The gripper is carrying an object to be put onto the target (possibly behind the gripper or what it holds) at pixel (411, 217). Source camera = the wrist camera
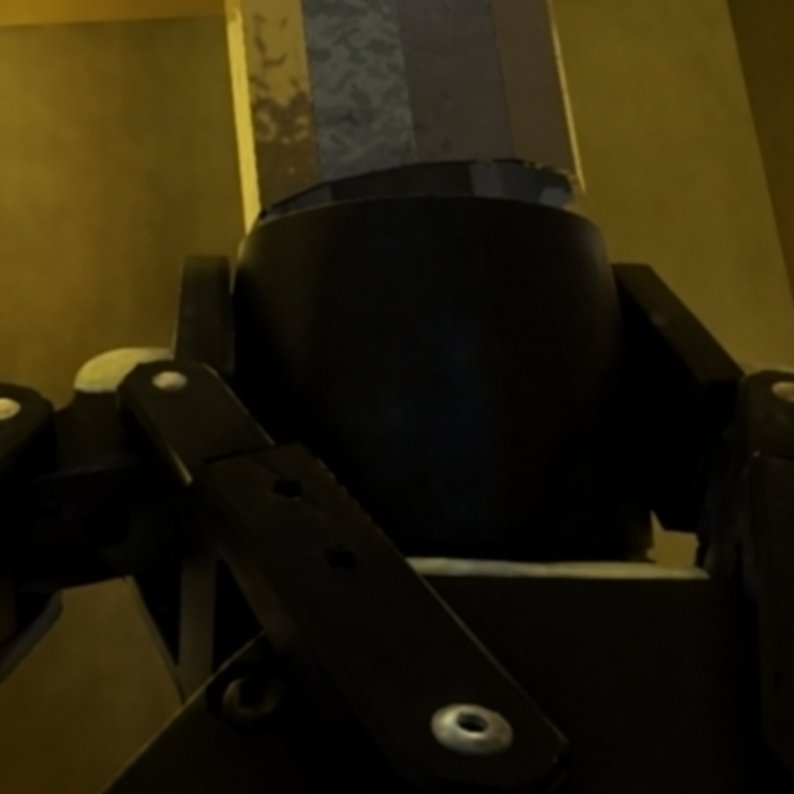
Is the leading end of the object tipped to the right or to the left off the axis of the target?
Right
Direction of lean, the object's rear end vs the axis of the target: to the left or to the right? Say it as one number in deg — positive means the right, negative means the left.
-6
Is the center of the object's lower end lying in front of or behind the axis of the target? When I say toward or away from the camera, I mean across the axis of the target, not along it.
In front
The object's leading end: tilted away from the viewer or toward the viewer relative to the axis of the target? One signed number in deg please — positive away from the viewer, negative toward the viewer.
0
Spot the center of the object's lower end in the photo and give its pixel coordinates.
(415, 244)
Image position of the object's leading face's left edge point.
(241, 250)
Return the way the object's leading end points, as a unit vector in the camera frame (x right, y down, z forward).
[0.02, -0.97, 0.23]
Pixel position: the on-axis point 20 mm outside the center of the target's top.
(429, 347)
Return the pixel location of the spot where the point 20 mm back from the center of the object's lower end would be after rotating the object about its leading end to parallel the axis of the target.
(433, 380)
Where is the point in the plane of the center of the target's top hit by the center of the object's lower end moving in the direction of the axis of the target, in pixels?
(410, 205)
